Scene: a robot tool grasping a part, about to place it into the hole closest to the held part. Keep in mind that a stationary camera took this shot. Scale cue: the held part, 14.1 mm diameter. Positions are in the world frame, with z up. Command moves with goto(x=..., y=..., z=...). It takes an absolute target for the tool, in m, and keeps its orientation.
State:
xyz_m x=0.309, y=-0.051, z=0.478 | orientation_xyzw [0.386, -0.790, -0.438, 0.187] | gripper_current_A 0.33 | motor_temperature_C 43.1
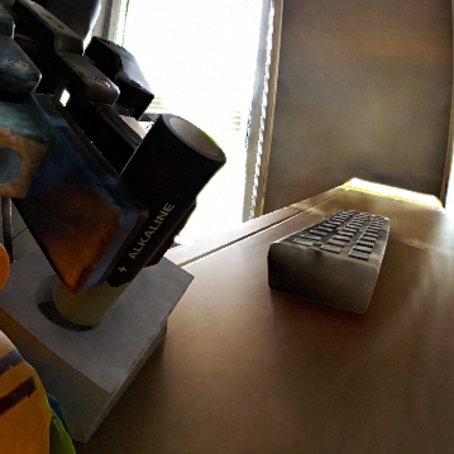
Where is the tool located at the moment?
x=0.309, y=-0.051, z=0.478
